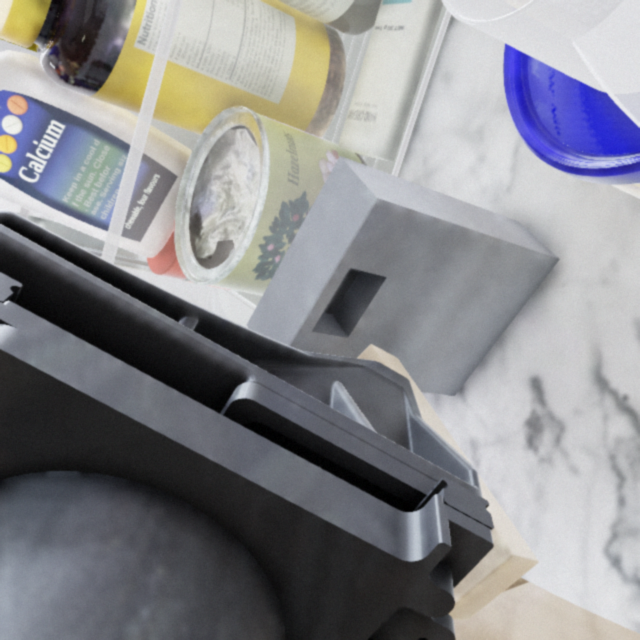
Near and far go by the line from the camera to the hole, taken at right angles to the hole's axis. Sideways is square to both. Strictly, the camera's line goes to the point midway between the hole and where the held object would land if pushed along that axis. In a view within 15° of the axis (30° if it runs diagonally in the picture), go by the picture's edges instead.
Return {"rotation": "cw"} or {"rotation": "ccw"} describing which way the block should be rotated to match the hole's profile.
{"rotation": "ccw"}

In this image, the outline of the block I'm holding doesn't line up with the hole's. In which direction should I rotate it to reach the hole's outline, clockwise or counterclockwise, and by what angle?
Counterclockwise, 15°.

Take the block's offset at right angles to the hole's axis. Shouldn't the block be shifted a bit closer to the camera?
Yes

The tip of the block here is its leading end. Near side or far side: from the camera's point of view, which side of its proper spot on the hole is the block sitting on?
Far side

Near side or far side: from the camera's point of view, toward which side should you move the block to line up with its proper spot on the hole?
Near side

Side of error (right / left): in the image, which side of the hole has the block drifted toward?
Left

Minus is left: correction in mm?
10 mm
